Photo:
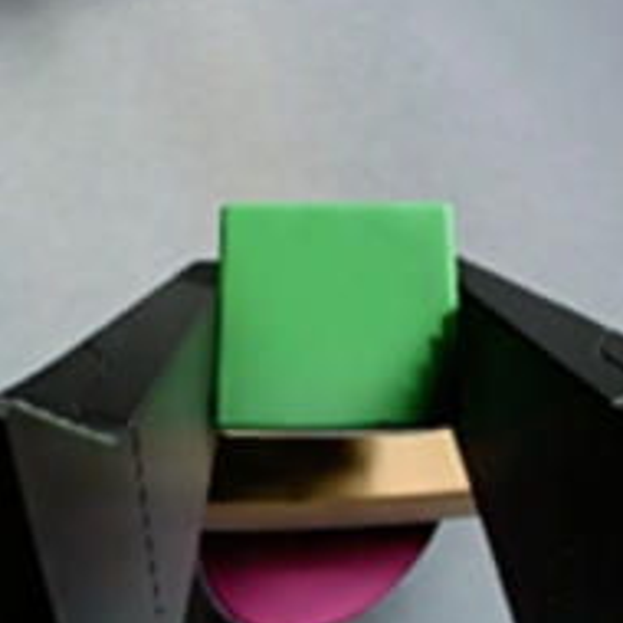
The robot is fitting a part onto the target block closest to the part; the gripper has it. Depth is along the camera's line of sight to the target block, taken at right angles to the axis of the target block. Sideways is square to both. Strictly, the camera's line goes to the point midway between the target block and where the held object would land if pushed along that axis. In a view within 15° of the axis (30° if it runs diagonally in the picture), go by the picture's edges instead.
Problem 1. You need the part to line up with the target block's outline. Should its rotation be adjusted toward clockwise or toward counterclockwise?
It should be adjusted toward counterclockwise.
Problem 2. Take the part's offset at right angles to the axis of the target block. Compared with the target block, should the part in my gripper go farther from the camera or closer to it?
It should go closer to the camera.
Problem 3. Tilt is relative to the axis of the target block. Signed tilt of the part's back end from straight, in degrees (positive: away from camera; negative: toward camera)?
-18°
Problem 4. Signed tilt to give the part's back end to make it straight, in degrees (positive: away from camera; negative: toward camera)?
+18°
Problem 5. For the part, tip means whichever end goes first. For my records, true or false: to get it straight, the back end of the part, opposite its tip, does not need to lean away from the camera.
False
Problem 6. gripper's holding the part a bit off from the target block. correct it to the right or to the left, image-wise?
to the right
